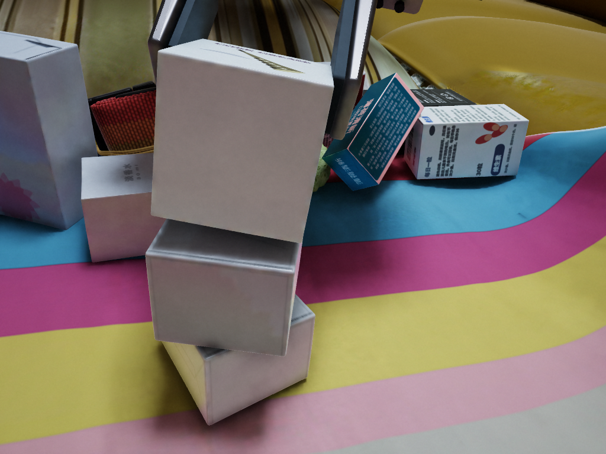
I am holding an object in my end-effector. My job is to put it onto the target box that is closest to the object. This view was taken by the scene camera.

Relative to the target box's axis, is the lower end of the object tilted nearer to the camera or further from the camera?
nearer
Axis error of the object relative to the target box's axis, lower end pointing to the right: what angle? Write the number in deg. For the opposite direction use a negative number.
-6
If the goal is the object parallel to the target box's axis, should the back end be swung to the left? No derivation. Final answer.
yes
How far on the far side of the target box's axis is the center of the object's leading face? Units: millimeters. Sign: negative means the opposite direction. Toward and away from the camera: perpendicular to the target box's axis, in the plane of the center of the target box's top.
0.5
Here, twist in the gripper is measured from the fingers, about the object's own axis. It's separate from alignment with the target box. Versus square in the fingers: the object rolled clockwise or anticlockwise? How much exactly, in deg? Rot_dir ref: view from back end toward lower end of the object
0°
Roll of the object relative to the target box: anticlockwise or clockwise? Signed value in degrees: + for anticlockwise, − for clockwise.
1
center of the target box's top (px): x=237, y=216
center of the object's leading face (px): x=239, y=200
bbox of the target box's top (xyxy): [142, 174, 309, 272]
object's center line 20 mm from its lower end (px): x=248, y=134
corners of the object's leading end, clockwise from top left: x=190, y=166, x=308, y=188, x=302, y=244, x=149, y=216
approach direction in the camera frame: [-0.09, 0.83, 0.55]
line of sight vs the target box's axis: 57°
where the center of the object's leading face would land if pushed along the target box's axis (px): x=239, y=215
